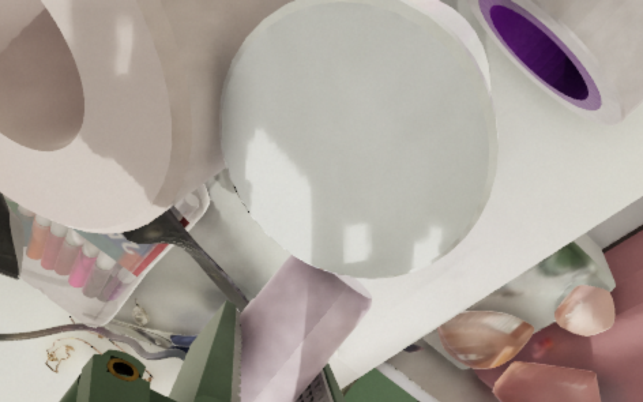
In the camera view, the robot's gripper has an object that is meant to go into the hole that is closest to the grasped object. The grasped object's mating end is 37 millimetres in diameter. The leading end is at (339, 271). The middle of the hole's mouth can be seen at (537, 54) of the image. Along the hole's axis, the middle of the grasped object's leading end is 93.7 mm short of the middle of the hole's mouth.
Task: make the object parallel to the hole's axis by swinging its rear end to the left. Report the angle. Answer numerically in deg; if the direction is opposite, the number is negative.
3
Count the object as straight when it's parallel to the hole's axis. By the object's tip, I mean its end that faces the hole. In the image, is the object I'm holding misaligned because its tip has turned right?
No
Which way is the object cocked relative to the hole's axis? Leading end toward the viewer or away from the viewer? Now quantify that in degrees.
16 degrees away
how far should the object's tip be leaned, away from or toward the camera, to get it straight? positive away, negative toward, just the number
-16°
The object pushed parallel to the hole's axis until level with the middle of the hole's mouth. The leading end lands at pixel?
(535, 55)
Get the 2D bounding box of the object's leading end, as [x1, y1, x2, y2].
[304, 242, 374, 300]
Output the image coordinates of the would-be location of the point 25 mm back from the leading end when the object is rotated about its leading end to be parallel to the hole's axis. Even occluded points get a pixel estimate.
(301, 312)
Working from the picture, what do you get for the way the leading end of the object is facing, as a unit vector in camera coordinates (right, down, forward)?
[0.64, -0.76, -0.10]
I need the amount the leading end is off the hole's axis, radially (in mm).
2
